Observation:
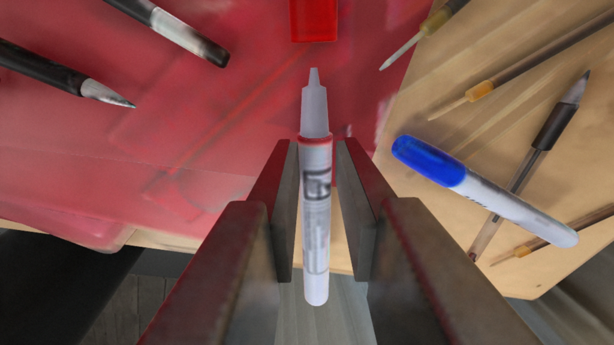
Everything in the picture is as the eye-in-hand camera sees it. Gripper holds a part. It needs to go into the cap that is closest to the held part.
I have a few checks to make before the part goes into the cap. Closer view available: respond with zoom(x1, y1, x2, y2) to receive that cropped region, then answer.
zoom(210, 20, 380, 190)
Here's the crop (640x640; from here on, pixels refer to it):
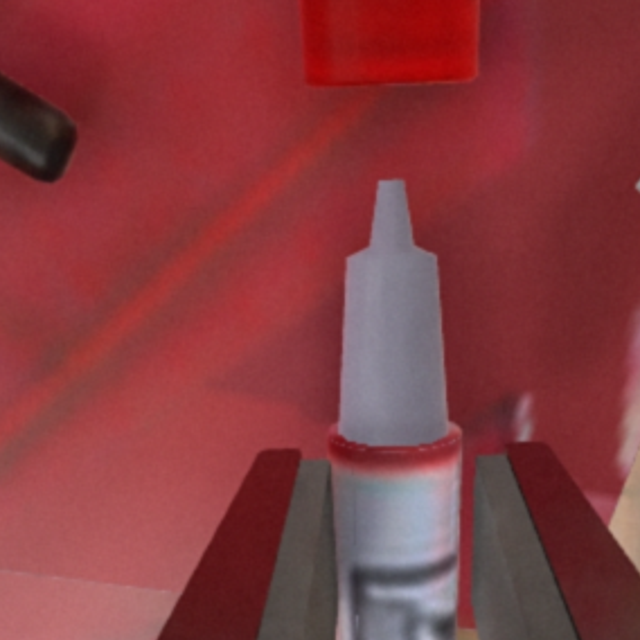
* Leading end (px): x=391, y=180
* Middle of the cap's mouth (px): x=390, y=85
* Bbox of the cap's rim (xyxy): [317, 82, 464, 88]
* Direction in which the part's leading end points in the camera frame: [-0.01, -0.90, -0.43]
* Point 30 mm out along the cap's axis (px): x=395, y=397
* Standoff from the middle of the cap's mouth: 7.8 mm
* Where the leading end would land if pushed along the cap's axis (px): x=389, y=85

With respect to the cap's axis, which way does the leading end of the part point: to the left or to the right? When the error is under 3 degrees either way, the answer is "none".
none

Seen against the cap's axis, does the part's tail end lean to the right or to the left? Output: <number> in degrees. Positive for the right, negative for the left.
-1.1

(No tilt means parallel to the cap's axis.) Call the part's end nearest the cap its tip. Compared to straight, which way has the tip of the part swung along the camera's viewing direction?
Away from the camera
